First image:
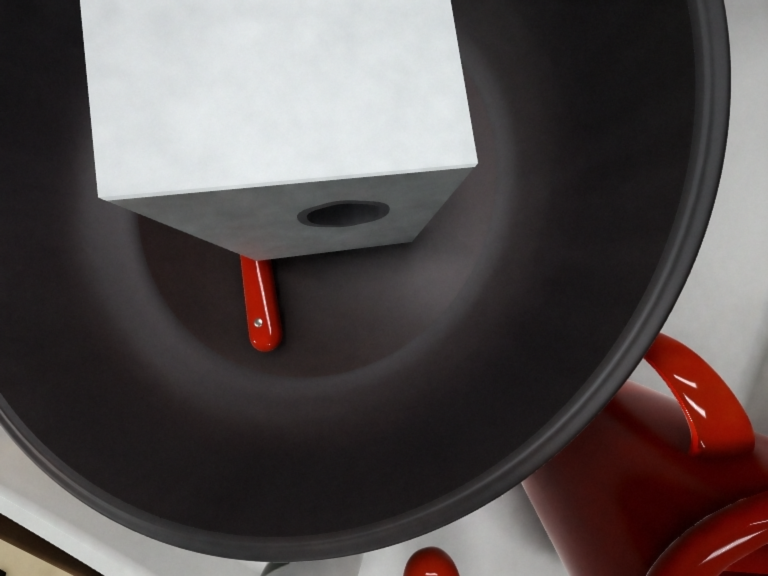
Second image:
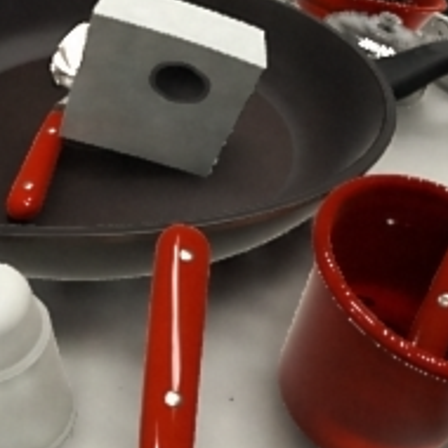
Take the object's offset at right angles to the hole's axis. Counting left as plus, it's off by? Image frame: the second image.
-10.4 mm

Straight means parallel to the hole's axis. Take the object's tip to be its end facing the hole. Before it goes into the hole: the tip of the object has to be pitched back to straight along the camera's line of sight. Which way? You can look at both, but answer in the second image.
Away from the lens

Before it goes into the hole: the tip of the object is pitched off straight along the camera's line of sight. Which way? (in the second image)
Toward the lens

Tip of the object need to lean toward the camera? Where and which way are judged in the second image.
No
